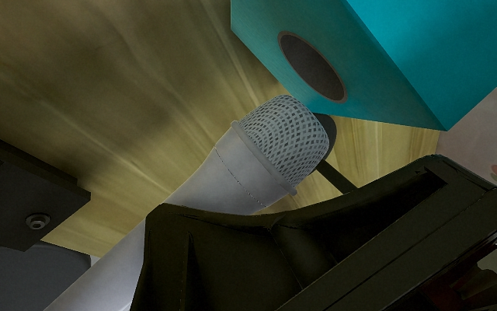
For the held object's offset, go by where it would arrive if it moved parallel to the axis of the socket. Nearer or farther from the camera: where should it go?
farther

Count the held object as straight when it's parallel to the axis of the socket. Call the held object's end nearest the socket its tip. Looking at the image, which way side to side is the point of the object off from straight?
Right

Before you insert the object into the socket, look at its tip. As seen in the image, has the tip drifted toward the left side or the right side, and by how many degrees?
The right side, 4 degrees

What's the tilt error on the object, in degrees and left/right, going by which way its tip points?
4° right

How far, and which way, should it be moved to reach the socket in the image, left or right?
17.4 mm left
